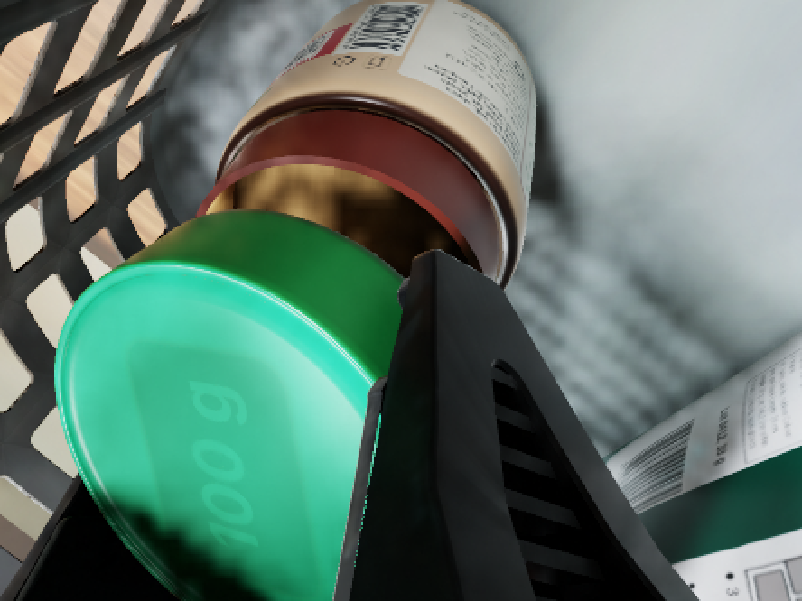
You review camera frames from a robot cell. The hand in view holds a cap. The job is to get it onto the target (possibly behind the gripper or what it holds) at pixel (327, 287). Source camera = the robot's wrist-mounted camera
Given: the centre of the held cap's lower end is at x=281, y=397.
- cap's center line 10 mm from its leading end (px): x=251, y=431
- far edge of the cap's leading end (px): x=223, y=511
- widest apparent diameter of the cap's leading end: 420 px
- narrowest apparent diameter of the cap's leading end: 293 px
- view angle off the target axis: 44 degrees
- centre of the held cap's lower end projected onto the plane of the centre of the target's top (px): x=325, y=297
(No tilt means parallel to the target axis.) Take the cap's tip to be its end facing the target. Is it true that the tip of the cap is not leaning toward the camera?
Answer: Yes
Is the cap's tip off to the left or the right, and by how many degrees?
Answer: The right, 12°
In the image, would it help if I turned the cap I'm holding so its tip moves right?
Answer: No
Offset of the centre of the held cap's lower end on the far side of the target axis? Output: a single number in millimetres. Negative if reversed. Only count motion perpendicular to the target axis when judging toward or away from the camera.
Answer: 3
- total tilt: 15 degrees
